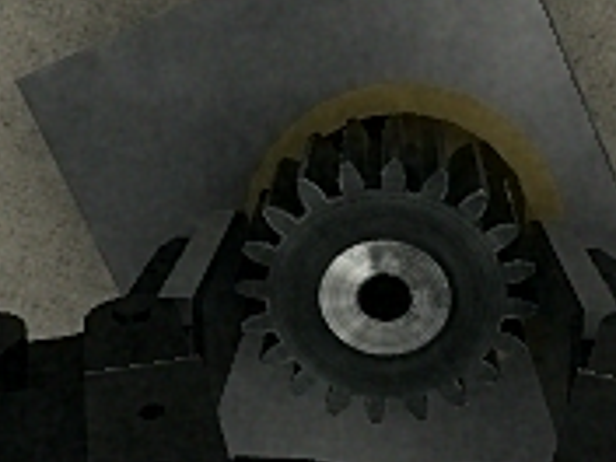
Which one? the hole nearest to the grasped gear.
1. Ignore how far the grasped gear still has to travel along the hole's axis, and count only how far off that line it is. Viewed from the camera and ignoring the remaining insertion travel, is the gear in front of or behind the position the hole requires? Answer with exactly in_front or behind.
in_front

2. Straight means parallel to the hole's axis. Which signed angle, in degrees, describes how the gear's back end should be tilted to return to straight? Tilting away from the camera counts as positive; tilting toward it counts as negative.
-8°

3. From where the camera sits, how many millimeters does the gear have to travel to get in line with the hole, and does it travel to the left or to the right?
3 mm, to the right

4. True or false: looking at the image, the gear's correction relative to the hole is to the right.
True

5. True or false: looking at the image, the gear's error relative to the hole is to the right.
False
